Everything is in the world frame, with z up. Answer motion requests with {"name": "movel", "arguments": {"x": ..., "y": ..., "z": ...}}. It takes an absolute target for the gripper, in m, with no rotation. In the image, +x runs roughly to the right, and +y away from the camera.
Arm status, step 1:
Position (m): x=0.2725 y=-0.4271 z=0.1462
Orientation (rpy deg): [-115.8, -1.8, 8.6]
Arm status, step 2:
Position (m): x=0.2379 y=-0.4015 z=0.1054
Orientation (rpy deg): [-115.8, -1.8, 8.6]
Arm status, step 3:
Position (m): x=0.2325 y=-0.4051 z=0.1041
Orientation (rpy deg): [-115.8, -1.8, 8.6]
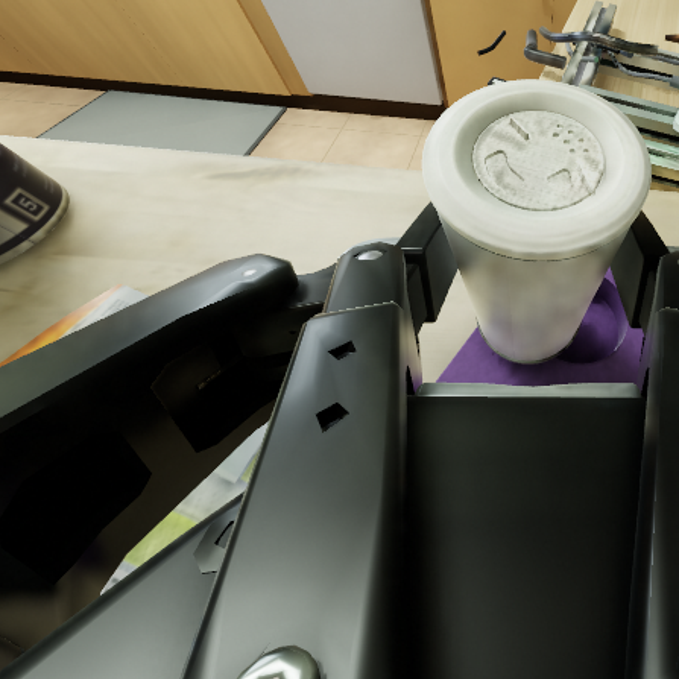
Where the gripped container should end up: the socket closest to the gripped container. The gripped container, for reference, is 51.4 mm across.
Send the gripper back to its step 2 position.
{"name": "movel", "arguments": {"x": 0.2379, "y": -0.4015, "z": 0.1054}}
